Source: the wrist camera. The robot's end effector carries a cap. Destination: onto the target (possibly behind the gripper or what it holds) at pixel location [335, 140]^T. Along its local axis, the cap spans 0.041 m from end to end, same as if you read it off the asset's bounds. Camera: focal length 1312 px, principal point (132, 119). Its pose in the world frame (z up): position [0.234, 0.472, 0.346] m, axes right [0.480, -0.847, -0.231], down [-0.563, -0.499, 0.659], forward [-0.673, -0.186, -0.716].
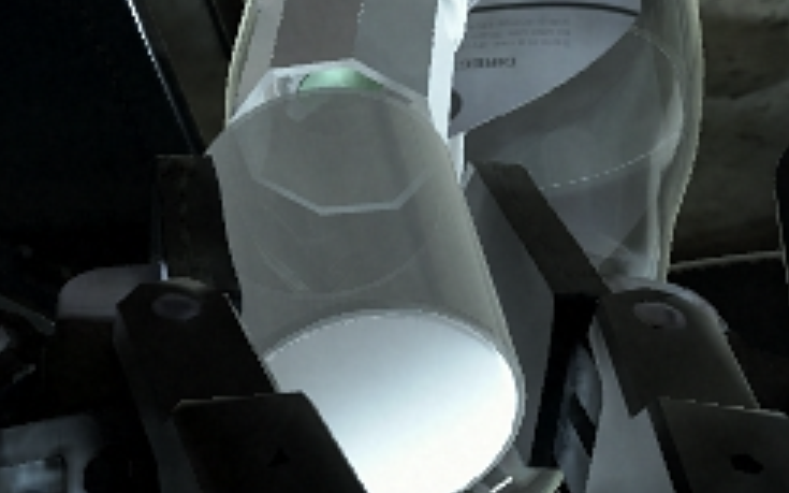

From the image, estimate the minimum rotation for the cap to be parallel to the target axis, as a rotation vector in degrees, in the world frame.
[-8, -15, 0]
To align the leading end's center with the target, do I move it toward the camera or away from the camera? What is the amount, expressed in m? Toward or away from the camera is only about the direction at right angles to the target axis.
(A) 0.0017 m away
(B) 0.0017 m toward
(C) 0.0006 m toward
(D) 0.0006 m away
B
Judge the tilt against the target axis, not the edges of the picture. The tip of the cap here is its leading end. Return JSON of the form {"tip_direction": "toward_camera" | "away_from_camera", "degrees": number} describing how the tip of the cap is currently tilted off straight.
{"tip_direction": "away_from_camera", "degrees": 10}
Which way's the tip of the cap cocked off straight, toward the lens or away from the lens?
Away
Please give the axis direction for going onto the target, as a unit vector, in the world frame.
[0.00, 0.00, -1.00]
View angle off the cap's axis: 38 degrees
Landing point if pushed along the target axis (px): (331, 148)
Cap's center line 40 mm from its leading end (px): (373, 417)
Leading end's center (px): (322, 198)
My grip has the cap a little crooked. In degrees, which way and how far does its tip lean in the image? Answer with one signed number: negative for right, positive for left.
14°
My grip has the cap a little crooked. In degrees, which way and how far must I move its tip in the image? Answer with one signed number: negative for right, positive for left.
-14°
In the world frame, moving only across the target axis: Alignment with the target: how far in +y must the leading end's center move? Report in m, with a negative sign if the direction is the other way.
+0.0005
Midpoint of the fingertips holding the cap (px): (328, 228)
